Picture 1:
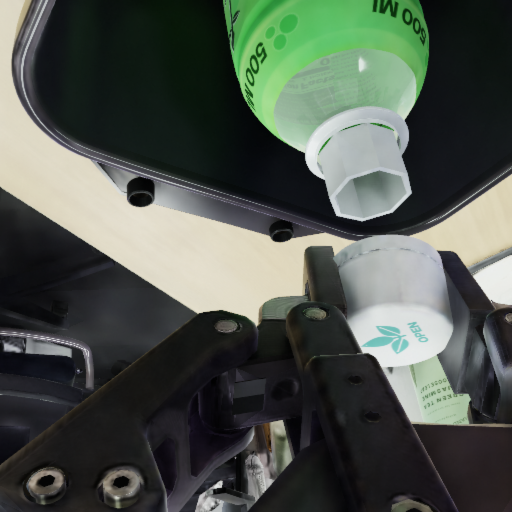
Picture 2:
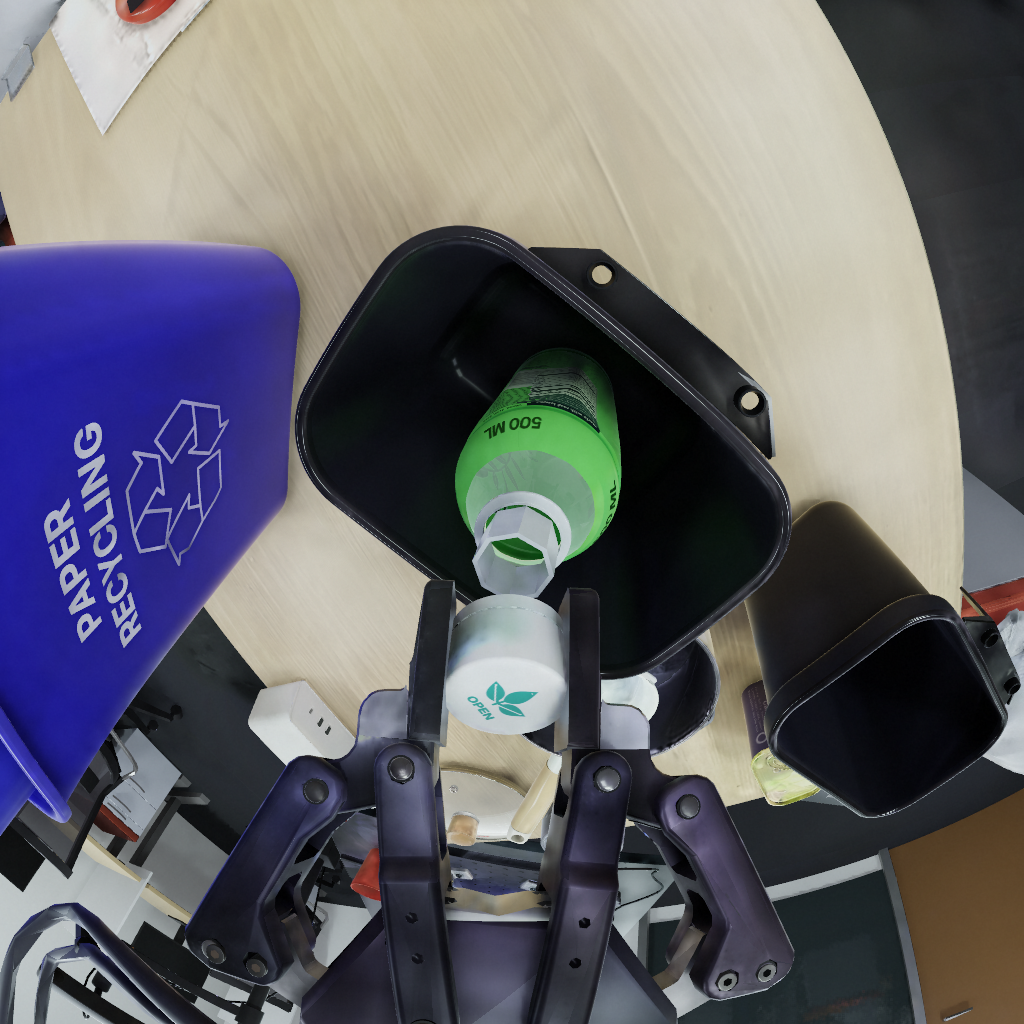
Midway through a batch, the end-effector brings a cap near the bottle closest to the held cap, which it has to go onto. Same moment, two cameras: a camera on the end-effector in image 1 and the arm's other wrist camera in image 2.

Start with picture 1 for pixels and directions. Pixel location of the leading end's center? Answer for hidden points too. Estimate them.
[383, 270]
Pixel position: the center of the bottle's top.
[370, 195]
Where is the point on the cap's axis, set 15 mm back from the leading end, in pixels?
[389, 318]
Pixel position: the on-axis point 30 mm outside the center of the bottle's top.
[396, 283]
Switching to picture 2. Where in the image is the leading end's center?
[507, 636]
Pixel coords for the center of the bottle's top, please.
[512, 568]
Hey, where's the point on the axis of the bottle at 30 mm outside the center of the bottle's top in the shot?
[493, 633]
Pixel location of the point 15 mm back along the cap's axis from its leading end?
[506, 682]
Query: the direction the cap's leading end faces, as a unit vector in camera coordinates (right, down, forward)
[0.01, -0.54, 0.84]
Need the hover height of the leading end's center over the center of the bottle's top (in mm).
27
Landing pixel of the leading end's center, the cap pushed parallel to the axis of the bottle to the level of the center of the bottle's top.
[523, 577]
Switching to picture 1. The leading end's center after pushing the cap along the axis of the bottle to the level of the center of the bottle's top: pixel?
[361, 190]
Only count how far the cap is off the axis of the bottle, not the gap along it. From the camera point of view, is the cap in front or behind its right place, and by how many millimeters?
In front, 4 mm
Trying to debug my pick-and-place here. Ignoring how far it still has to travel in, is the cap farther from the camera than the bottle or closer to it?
Closer
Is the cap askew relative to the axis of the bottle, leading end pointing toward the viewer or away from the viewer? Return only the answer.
away
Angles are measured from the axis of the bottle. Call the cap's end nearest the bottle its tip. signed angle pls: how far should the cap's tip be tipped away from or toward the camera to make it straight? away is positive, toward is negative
-7°
